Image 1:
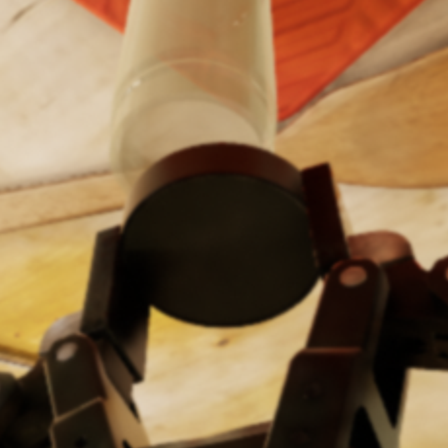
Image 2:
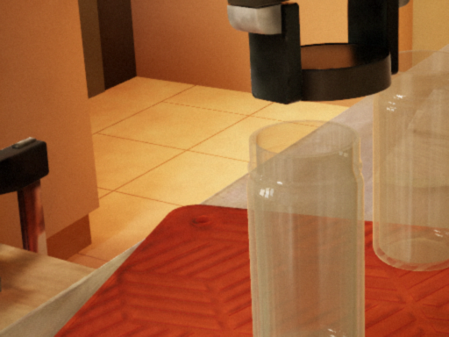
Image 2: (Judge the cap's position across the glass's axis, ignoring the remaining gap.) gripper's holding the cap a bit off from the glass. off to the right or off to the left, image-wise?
to the right

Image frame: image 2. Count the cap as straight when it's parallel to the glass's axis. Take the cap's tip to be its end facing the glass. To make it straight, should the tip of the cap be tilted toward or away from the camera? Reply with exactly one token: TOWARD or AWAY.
AWAY

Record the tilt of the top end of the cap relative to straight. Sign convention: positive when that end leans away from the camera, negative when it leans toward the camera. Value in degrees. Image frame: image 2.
4°

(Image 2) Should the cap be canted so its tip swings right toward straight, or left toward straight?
Left

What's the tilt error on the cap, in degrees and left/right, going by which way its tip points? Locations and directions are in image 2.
2° right
